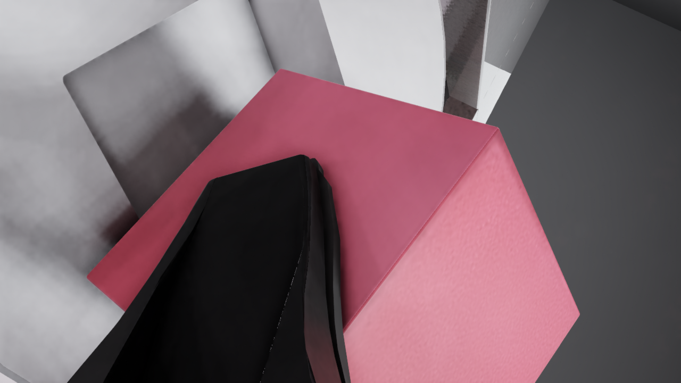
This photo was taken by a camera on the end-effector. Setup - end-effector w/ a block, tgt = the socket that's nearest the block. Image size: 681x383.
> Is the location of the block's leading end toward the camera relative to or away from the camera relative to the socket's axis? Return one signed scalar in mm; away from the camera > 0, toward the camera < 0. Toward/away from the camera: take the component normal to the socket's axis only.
13.5
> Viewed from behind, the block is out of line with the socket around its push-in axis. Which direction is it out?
Counterclockwise
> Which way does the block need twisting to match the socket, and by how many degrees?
Clockwise, 14°
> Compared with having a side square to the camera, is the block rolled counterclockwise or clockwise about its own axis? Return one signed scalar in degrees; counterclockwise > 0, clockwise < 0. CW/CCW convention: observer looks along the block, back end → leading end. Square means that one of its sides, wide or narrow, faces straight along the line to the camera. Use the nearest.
-15
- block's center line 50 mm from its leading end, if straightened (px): x=419, y=333
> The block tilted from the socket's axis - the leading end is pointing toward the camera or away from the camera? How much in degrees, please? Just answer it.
away, 1 deg
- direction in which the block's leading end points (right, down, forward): [-0.66, -0.27, 0.71]
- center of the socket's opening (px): x=243, y=128
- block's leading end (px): x=260, y=247
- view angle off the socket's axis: 37 deg
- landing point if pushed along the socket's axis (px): x=242, y=237
